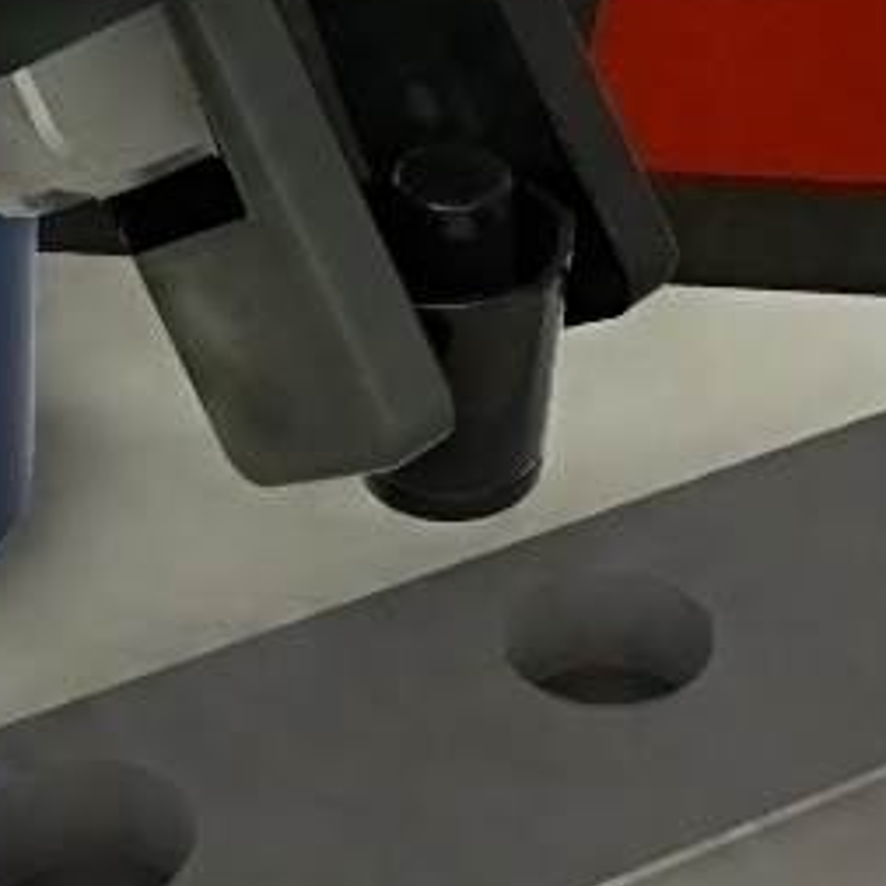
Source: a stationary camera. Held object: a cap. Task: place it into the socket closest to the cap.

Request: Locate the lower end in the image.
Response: (449, 463)
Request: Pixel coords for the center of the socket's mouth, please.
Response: (608, 636)
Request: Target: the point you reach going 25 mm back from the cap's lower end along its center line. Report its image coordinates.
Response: (451, 206)
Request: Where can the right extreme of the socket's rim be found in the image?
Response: (717, 635)
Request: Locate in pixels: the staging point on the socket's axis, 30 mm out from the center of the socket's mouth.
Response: (612, 334)
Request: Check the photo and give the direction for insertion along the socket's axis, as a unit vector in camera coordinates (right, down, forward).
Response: [-0.01, 0.82, 0.58]
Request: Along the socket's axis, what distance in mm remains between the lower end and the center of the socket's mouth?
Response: 19 mm
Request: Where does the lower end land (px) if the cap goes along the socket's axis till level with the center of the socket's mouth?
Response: (453, 652)
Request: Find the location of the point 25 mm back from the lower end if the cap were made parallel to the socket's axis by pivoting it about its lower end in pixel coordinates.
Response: (444, 189)
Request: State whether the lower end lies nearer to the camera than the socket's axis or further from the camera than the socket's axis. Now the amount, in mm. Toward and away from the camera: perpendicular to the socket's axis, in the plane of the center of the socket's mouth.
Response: nearer, 2 mm
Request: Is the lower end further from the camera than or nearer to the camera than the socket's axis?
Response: nearer
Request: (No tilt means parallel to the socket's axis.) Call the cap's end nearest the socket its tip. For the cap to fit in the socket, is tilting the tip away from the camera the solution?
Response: No
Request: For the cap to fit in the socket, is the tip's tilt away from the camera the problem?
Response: Yes
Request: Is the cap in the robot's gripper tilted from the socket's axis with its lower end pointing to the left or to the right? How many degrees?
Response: left, 1°
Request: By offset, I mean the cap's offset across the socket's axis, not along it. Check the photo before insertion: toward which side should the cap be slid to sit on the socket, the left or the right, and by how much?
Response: The right, 13 mm
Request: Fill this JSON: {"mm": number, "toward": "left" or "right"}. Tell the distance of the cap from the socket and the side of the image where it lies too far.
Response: {"mm": 13, "toward": "left"}
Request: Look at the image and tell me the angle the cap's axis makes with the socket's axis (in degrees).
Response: 5°
